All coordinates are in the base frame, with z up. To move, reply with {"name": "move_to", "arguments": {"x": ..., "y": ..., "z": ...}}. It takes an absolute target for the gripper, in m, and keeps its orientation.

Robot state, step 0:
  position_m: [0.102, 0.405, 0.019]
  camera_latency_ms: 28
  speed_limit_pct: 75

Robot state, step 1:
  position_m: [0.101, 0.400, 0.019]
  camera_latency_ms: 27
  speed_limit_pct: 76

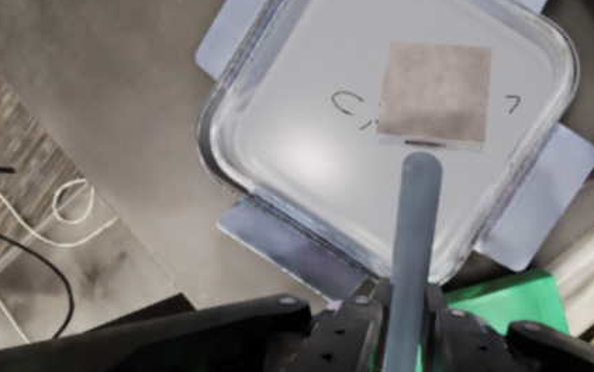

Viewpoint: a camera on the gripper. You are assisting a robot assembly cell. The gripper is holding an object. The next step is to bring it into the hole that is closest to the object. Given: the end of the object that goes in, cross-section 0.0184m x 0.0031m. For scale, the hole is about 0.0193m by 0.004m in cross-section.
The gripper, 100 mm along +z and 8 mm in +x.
{"name": "move_to", "arguments": {"x": 0.109, "y": 0.400, "z": 0.119}}

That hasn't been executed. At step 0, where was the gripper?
[0.102, 0.405, 0.019]
